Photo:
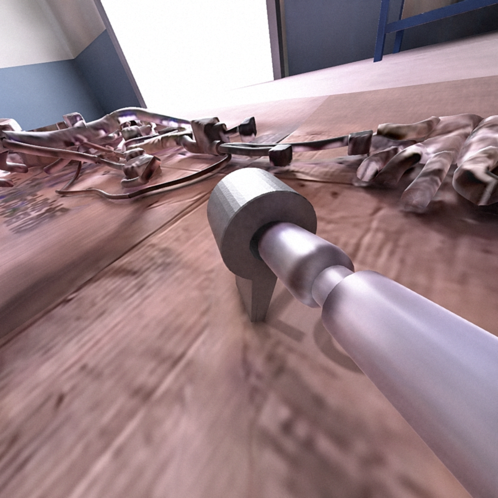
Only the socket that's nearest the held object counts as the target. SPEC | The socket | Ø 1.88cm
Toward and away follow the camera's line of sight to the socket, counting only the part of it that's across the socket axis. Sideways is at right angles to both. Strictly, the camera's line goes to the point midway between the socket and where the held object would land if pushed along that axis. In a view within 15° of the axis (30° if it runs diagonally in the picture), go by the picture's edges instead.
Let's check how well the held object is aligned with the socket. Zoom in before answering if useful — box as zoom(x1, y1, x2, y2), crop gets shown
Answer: zoom(180, 170, 450, 440)
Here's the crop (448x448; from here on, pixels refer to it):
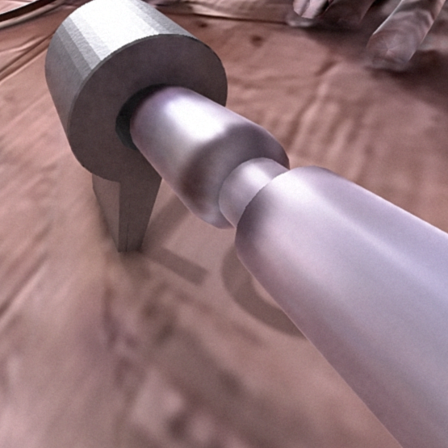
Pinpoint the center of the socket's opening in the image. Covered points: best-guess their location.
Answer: (152, 119)
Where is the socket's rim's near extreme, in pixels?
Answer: (132, 94)
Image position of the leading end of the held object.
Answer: (165, 121)
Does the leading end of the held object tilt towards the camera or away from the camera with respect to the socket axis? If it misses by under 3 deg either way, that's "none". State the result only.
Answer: Away
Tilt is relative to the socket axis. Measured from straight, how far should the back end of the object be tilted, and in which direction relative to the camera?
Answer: 14°, away from the camera
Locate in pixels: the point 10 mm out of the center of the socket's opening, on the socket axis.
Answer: (171, 143)
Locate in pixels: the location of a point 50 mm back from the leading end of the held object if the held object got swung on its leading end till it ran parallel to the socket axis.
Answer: (347, 347)
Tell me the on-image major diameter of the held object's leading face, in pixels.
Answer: 77 px
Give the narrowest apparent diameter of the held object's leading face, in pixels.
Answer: 66 px
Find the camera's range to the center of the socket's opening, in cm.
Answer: 8.2 cm
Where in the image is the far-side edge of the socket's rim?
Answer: (170, 140)
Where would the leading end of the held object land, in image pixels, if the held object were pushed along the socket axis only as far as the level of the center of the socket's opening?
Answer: (159, 113)
